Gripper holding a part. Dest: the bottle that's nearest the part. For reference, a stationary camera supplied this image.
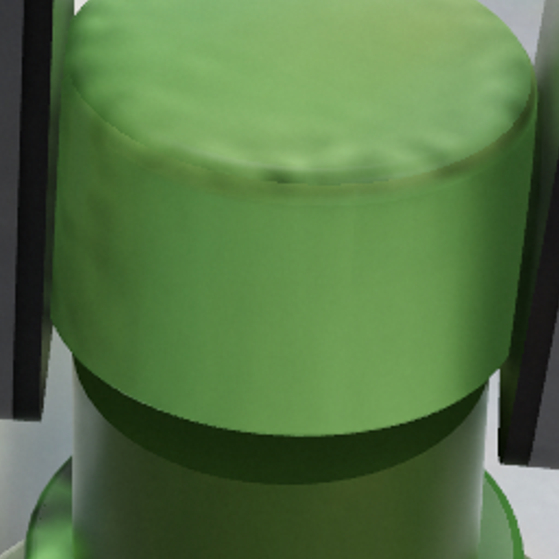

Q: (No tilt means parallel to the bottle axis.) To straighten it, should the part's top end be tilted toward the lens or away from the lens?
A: Toward the lens, 6 degrees.
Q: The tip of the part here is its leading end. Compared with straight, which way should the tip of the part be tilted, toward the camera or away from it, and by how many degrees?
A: Away from the camera, 6°
